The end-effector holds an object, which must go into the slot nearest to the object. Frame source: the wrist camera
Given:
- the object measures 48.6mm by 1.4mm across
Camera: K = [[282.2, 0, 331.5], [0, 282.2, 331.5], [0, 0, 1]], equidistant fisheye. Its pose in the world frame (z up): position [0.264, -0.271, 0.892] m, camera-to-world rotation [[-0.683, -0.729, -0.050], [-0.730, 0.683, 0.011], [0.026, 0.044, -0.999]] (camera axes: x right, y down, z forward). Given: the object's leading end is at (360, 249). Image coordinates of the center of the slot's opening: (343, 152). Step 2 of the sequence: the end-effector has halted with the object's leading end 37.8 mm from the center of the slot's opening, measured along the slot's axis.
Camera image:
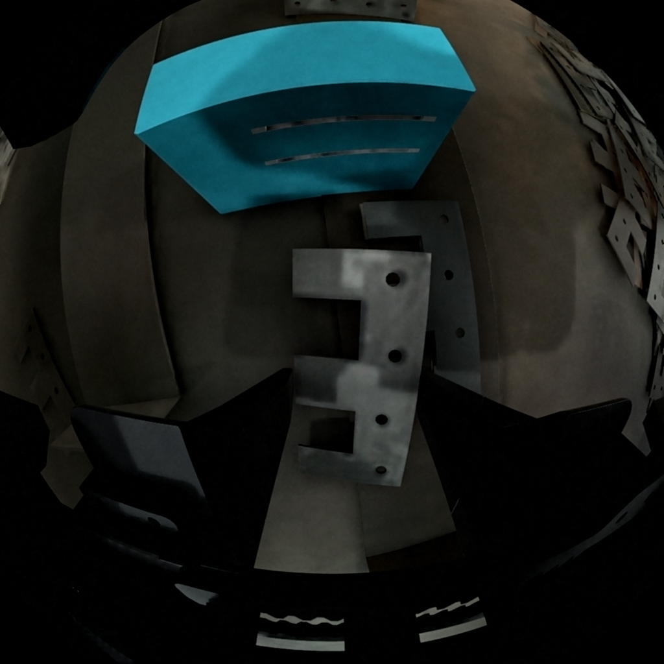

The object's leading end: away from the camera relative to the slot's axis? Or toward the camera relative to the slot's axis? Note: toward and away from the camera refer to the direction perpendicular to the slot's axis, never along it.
away
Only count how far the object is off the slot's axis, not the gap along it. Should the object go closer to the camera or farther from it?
Closer
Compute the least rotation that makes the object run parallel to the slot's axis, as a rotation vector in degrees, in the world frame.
[7, 10, 8]
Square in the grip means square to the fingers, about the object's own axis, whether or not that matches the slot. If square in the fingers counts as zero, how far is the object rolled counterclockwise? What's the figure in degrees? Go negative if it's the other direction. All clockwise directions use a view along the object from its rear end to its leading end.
+12
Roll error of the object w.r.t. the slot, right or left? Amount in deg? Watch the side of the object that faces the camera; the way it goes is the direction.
13 deg left
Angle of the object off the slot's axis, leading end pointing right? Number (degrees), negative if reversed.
+10
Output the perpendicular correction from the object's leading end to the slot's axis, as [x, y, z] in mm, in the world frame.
[0.4, 0.5, 3.0]
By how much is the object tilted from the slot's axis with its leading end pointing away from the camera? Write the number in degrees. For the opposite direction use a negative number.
-12
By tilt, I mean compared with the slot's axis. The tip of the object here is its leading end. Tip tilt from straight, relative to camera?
12° toward the camera.
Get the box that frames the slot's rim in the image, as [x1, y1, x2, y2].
[276, 148, 409, 162]
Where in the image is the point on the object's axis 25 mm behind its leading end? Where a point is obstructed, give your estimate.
(358, 320)
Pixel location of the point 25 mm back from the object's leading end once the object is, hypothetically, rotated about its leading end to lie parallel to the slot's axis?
(370, 321)
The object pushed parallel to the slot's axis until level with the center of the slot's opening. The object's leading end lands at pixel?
(345, 156)
